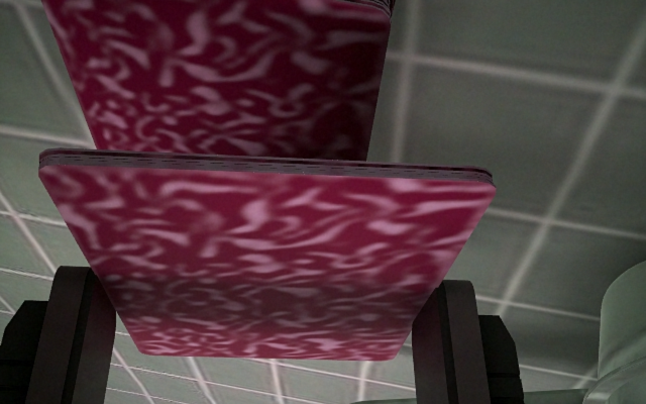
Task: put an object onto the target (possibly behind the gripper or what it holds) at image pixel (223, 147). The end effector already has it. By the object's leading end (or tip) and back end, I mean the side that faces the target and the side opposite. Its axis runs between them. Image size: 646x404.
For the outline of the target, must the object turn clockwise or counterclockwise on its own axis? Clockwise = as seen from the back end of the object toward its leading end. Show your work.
Across its leading end, its midline runs from (103, 276) to (426, 286)
Matched to the target, that would run from (104, 278) to (427, 285)
So it's rolled about 2° clockwise
Answer: counterclockwise
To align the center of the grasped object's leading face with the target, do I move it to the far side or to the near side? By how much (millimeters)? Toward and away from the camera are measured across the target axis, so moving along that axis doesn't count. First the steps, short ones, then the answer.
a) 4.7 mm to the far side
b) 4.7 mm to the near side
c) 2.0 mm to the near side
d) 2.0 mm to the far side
Leading end at (267, 281), target at (223, 147)
Gap along the axis ≈ 27.4 mm
Pushed straight on, it lands at (299, 156)
Its miss has a component of 13.2 px to the near side
Scale that way ≈ 2.79 px/mm
Offset = 13.2 / 2.79 = 4.7 mm
Answer: a
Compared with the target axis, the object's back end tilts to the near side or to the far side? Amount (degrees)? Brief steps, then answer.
Leading end at (267, 281)
10 mm back along its center line: (265, 337)
If it were straight, that would be at (253, 334)
The difference has a component of 0.8 px to the far side
At about 2.05 px/mm, that's 0.8 / 2.05 = 0.4 mm
Its back end leans asin(0.4 / 10) = 2° that way, so its leading end points to the near side
Answer: 2 deg to the far side
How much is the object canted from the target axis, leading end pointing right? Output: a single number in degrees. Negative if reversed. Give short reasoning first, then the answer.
Leading end at (267, 281)
10 mm back along its center line: (265, 337)
If it were straight, that would be at (253, 334)
The difference has a component of 11.6 px right
At about 5.89 px/mm, that's 11.6 / 5.89 = 2.0 mm
Its back end leans asin(2.0 / 10) = 12° that way, so its leading end points left
Answer: -12
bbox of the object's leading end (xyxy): [32, 143, 499, 352]
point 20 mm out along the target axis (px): (194, 233)
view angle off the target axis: 57 deg
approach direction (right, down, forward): [0.19, -0.84, 0.51]
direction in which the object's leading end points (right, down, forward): [0.01, -0.89, 0.45]
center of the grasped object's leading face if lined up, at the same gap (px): (183, 269)
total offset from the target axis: 15.7 mm
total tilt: 12 deg
